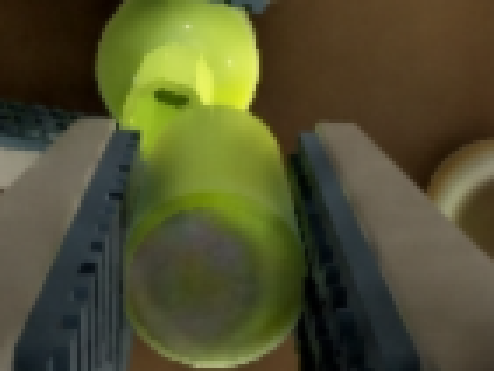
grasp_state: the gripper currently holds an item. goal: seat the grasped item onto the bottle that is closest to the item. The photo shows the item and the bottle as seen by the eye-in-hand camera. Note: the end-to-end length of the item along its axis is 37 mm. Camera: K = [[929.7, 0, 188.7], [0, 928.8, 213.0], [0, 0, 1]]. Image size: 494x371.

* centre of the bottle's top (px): (164, 123)
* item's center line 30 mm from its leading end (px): (213, 257)
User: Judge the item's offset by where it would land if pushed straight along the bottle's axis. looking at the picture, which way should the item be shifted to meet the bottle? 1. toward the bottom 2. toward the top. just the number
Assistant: 2
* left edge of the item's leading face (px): (149, 166)
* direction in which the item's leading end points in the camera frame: [0.03, -0.34, 0.94]
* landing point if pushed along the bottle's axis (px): (215, 141)
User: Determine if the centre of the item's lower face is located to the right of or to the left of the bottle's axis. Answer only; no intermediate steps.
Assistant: right
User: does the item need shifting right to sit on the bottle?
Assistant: no
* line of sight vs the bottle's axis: 13°
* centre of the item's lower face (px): (215, 166)
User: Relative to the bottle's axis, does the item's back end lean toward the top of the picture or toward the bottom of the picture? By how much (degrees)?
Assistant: down, 1°
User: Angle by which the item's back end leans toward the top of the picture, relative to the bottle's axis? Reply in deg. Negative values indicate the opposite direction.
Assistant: -1
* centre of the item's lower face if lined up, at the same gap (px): (160, 146)
